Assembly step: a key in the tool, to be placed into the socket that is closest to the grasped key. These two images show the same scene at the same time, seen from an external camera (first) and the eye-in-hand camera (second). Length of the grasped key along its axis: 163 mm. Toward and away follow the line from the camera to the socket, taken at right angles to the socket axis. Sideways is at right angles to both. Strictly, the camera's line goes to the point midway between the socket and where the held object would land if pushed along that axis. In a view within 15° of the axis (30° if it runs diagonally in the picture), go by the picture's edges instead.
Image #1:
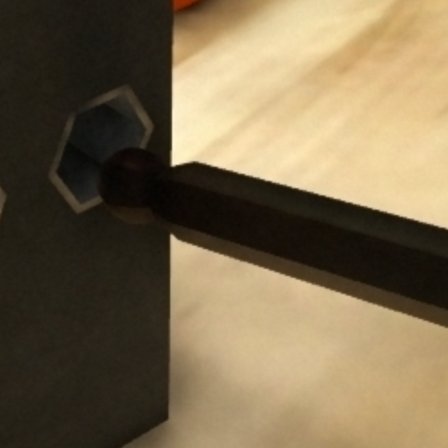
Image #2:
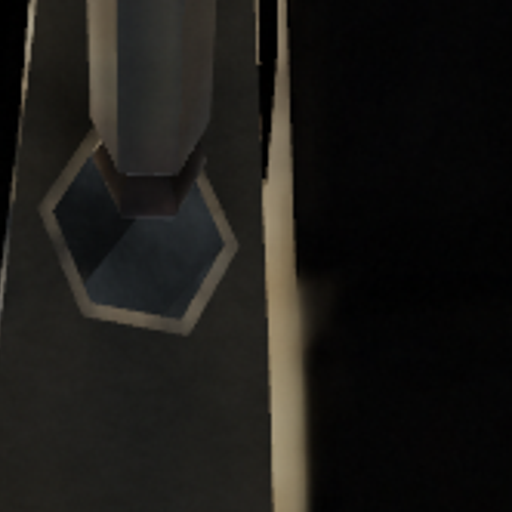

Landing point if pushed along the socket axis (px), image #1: (101, 173)

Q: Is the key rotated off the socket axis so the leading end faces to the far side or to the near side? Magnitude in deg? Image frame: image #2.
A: Far side, 13°

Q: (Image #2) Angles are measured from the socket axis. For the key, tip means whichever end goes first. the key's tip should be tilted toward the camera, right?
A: yes
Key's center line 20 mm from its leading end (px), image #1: (259, 224)

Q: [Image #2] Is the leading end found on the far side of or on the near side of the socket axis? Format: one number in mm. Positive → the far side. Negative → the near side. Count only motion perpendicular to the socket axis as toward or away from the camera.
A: 3.1

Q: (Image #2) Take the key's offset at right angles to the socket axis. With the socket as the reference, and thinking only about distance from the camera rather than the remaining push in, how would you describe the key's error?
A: Further from the camera than the target

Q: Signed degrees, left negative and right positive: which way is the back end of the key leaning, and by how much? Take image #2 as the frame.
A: -15°

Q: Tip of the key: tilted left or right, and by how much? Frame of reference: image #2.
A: Right by 15°
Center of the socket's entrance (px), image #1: (102, 150)
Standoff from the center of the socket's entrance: 1.2 mm
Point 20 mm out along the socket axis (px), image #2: (234, 111)
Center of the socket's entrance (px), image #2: (139, 228)
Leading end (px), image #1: (107, 177)
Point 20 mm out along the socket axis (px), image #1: (217, 228)
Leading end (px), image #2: (149, 181)
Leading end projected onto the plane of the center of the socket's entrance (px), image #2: (143, 188)

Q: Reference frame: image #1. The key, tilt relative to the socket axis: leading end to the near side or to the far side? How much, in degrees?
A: Near side, 11°

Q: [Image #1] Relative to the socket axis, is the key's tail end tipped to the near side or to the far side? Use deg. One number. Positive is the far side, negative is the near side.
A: 11
